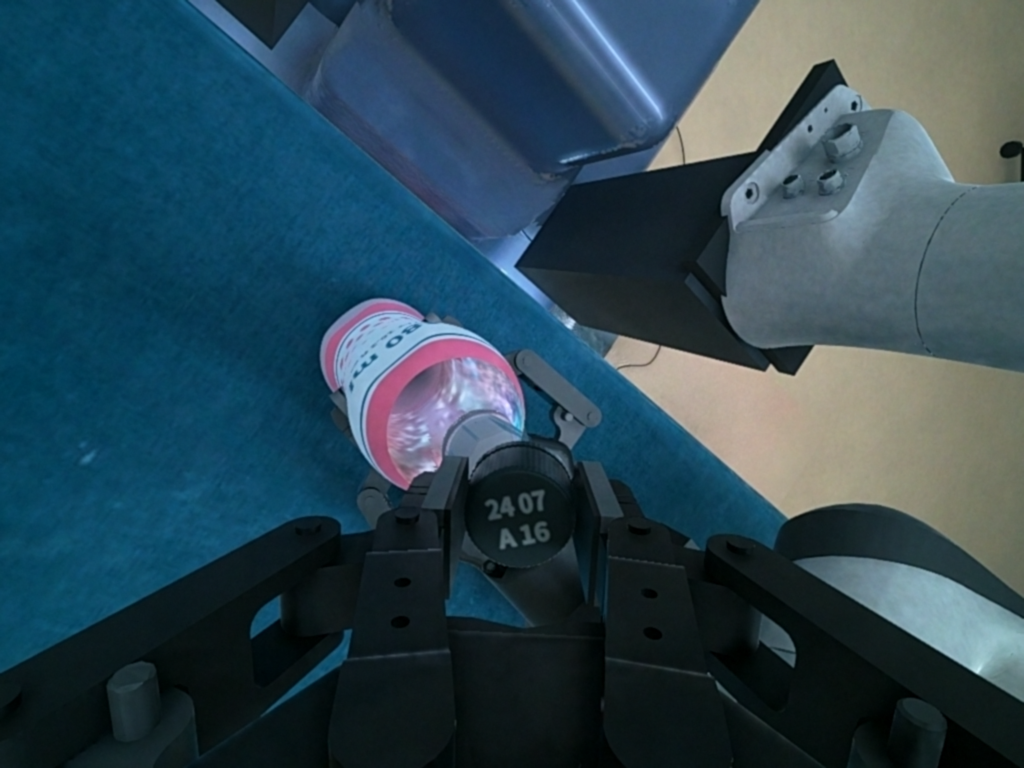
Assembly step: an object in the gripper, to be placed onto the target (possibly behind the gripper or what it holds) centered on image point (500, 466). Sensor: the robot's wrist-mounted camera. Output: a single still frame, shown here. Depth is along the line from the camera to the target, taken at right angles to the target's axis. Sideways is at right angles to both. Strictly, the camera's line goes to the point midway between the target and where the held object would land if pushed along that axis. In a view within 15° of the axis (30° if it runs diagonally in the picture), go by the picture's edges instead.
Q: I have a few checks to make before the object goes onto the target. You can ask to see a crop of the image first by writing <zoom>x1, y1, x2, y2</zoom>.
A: <zoom>410, 390, 580, 560</zoom>
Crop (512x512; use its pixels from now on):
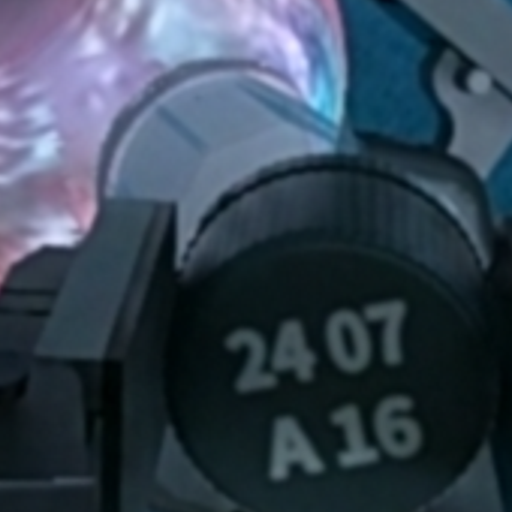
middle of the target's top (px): [271, 230]
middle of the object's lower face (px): [331, 298]
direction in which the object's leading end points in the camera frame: [0.02, -0.25, 0.97]
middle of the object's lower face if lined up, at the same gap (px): [302, 258]

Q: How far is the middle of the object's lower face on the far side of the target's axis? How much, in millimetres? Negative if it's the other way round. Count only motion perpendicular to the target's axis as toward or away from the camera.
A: 6

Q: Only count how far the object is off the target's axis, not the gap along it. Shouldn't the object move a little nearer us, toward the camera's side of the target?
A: Yes

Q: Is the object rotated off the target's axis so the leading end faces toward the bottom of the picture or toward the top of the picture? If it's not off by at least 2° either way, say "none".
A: up

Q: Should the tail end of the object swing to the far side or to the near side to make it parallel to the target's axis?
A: far side

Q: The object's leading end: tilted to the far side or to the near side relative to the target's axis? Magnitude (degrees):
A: far side, 18°
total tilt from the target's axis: 26°
